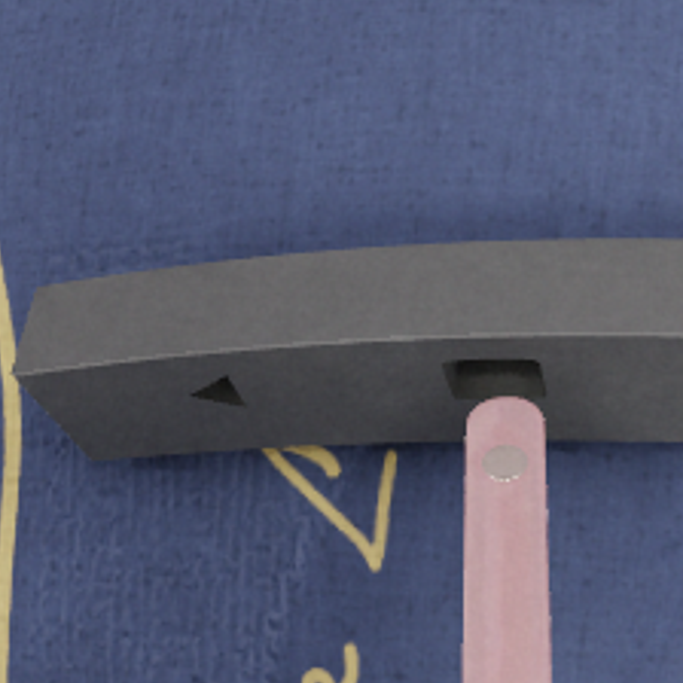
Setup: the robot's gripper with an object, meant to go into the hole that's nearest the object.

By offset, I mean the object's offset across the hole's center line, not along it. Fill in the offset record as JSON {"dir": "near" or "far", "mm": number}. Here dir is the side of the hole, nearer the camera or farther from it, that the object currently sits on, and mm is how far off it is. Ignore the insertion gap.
{"dir": "near", "mm": 6}
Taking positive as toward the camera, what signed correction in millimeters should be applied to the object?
-6 mm
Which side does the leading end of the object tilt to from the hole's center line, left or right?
left
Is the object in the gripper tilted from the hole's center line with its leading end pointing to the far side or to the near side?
far side
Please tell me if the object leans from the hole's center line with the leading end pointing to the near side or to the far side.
far side
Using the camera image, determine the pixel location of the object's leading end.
(506, 410)
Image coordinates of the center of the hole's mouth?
(494, 379)
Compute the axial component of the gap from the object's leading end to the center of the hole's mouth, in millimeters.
9
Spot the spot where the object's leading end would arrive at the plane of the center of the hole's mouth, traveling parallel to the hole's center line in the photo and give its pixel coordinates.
(511, 359)
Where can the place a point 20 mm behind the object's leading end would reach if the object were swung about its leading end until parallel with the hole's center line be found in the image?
(494, 527)
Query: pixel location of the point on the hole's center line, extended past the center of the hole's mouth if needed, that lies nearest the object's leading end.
(489, 429)
